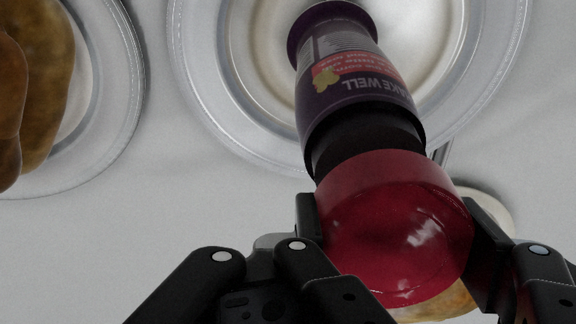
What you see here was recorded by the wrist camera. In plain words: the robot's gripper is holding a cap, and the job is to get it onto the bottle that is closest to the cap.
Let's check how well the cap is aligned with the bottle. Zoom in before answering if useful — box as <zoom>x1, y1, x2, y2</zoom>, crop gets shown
<zoom>230, 30, 500, 300</zoom>
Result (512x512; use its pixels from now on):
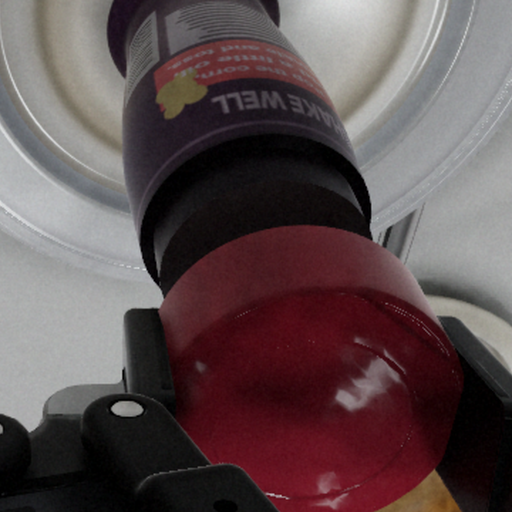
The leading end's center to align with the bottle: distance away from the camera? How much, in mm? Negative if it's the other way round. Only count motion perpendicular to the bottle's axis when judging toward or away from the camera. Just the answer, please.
-0.2
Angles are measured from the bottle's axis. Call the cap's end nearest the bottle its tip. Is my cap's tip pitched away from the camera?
Yes.
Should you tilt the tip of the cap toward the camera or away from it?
toward
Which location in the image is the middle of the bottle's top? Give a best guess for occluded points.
(266, 269)
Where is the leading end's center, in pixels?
(288, 346)
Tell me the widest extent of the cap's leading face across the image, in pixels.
281 px
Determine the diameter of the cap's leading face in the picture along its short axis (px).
223 px
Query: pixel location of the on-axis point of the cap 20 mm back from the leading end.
(310, 419)
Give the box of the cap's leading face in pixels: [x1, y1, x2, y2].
[149, 223, 428, 451]
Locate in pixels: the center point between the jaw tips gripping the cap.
(282, 355)
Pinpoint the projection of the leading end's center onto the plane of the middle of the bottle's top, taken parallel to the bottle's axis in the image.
(265, 270)
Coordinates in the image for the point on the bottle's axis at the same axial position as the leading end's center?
(289, 345)
